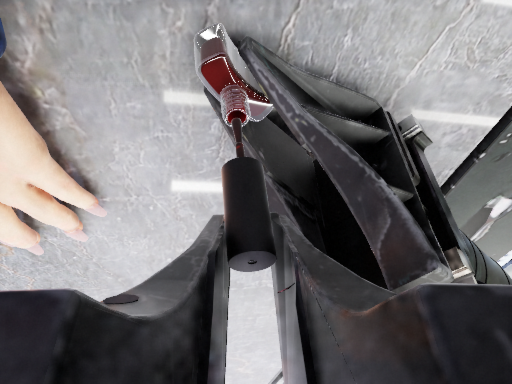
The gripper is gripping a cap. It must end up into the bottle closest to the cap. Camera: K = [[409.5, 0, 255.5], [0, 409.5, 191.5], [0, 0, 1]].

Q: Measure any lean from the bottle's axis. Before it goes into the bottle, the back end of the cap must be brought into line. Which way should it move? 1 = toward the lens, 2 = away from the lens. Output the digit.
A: 1
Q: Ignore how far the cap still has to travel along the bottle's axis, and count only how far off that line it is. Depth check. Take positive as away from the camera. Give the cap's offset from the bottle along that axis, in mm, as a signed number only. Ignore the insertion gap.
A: -4.8
